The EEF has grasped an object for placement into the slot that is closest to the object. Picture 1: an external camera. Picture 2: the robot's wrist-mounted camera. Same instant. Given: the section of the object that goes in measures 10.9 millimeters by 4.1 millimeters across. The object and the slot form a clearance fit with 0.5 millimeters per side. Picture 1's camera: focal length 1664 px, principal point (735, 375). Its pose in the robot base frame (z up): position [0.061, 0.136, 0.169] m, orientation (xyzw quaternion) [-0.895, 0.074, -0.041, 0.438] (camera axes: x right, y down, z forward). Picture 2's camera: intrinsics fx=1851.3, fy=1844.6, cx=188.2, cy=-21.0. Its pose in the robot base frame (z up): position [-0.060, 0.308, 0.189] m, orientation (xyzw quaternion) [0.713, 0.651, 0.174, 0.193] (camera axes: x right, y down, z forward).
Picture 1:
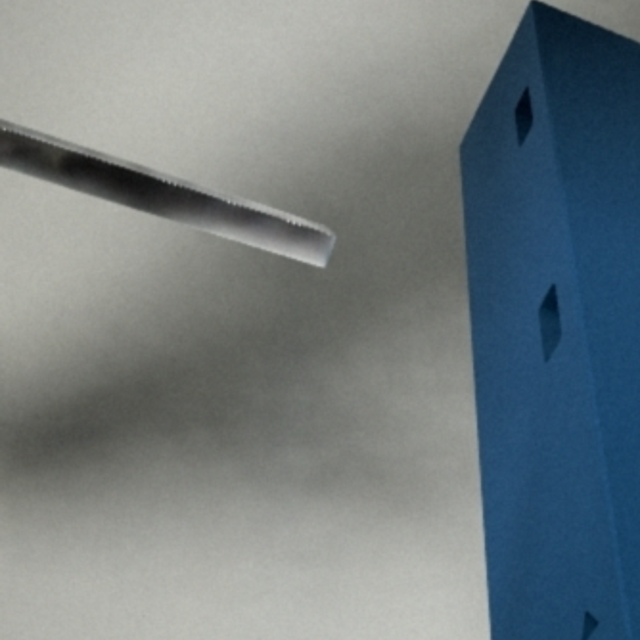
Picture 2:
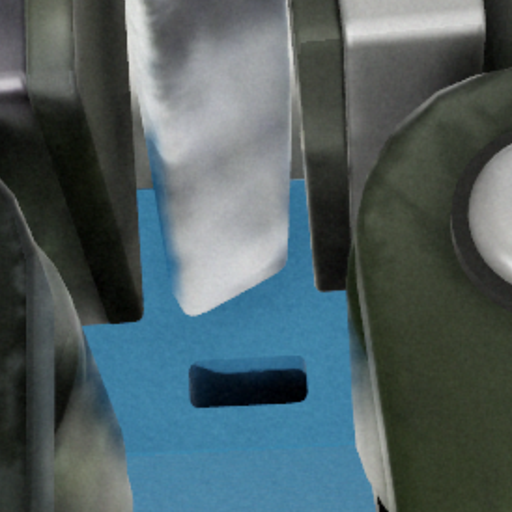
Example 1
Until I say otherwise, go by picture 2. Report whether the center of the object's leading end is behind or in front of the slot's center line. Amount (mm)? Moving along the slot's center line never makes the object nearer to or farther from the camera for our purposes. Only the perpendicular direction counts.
in front, 0.4 mm
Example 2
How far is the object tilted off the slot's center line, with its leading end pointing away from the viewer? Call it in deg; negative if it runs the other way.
-1
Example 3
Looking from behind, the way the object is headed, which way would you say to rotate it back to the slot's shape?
Clockwise.
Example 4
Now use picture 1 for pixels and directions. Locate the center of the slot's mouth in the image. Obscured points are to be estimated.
(549, 322)
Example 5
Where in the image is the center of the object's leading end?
(329, 247)
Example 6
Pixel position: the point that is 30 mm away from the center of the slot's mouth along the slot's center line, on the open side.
(311, 244)
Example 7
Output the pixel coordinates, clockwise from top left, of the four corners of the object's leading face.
(329, 226), (340, 237), (328, 270), (318, 257)
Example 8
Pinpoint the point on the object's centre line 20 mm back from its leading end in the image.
(153, 190)
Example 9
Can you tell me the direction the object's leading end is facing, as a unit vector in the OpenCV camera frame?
[0.87, 0.28, 0.39]
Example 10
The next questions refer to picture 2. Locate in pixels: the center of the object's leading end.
(229, 277)
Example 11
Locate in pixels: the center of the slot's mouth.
(247, 381)
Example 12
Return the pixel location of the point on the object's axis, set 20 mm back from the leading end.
(216, 174)
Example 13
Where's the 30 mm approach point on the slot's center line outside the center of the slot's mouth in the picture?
(228, 264)
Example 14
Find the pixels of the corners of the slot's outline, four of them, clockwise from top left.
(188, 361), (305, 354), (308, 402), (189, 408)
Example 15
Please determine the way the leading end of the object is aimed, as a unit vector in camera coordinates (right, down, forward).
[0.07, 0.54, 0.84]
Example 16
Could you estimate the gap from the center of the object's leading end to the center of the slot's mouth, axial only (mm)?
28.1 mm
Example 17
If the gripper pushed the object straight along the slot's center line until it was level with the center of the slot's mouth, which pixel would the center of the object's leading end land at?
(247, 385)
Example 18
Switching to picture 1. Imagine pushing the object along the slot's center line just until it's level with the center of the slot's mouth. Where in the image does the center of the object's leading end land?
(551, 320)
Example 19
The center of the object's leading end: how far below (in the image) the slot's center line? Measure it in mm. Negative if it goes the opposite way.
-0.3
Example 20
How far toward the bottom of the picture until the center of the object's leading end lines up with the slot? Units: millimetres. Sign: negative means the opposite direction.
0.3
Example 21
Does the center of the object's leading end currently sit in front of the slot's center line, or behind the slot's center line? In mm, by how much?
in front, 0.3 mm
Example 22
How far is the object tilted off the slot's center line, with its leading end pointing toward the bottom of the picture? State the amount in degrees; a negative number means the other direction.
0
